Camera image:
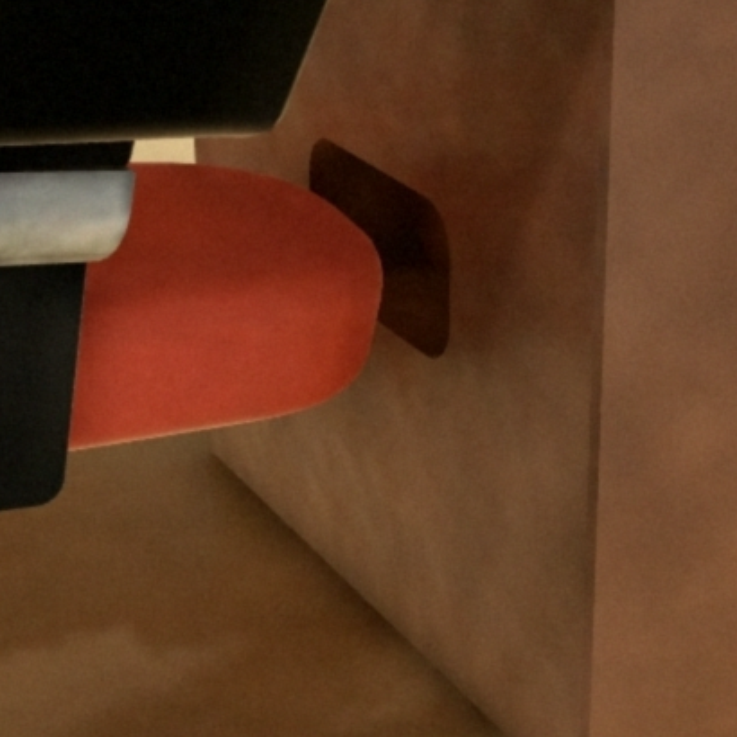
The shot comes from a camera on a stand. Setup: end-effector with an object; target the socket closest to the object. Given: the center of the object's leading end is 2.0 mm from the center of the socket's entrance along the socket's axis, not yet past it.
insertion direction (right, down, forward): [0.89, -0.19, 0.42]
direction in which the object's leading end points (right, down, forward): [0.83, -0.10, 0.55]
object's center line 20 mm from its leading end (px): (188, 290)
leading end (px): (345, 278)

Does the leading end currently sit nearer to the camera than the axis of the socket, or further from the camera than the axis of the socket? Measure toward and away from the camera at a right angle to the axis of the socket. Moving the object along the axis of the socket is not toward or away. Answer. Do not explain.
further

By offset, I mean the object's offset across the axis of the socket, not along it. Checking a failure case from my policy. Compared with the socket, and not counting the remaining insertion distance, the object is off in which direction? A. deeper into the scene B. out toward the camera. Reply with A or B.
A

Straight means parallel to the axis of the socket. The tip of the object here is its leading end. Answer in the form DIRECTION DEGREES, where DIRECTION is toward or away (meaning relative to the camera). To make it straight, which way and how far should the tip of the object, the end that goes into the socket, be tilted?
toward 8

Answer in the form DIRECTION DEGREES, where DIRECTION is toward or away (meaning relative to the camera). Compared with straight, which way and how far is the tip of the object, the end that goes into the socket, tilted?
away 8
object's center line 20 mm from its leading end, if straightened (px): (179, 308)
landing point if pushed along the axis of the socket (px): (361, 275)

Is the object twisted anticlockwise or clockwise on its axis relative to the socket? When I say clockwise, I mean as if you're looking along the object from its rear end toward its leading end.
clockwise

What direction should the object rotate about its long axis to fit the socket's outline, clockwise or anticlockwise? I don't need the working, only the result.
anticlockwise

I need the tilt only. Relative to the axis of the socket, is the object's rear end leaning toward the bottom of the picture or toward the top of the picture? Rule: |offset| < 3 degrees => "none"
up

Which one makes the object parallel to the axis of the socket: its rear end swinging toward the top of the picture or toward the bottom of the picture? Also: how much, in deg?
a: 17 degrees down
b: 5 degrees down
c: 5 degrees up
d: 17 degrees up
b
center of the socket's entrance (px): (375, 244)

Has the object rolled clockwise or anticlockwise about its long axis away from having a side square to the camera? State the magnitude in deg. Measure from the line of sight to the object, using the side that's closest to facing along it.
30 degrees clockwise

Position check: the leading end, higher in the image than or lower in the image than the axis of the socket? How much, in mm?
3 mm lower
